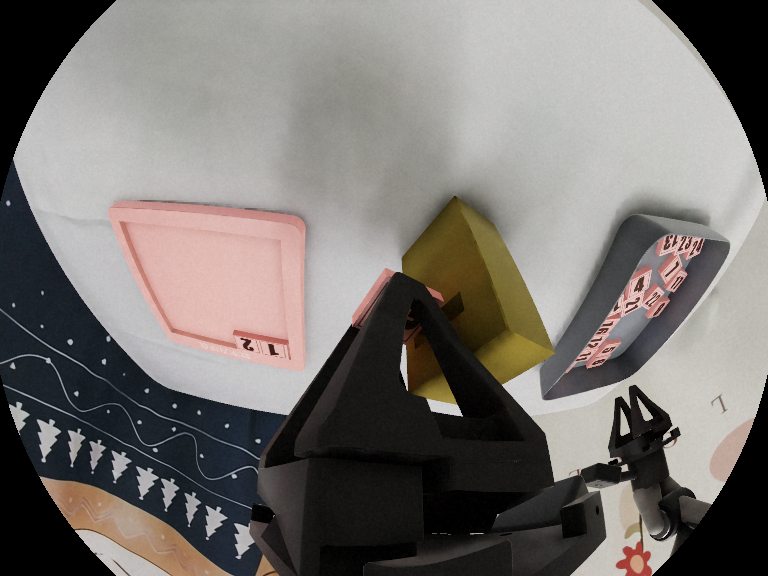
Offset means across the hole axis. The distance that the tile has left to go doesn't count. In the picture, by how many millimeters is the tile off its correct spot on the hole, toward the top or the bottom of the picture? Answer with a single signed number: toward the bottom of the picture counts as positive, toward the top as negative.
+1.5 mm
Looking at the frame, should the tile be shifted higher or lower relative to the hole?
Higher
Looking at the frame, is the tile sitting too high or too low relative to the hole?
Too low
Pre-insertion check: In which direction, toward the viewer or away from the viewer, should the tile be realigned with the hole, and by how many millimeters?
Toward the viewer, 5.8 mm
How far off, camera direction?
5.8 mm too far from the camera.
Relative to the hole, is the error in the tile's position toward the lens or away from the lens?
Away from the lens
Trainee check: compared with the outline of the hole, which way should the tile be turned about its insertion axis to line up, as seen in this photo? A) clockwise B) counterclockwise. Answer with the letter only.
A
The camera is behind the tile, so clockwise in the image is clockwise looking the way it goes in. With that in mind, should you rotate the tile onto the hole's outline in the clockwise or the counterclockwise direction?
Rotate it in the clockwise direction.
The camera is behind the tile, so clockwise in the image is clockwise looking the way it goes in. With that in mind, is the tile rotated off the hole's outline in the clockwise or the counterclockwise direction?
It's rotated off in the counterclockwise direction.
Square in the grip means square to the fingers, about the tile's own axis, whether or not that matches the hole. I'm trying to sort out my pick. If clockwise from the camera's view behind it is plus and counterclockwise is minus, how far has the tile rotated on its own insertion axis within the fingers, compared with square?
-10.9°
